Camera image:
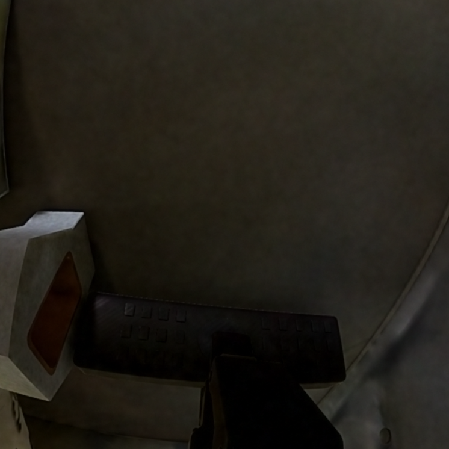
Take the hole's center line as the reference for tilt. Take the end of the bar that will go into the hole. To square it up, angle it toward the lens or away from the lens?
Away from the lens
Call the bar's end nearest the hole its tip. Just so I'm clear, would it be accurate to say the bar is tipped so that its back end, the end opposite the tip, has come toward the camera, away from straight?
No
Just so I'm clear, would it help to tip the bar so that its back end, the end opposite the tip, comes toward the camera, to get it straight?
Yes
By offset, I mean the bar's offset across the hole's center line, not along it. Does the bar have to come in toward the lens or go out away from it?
in
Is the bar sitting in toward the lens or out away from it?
out
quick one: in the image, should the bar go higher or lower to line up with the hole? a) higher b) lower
a
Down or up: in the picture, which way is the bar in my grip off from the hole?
down
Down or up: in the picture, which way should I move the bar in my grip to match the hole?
up
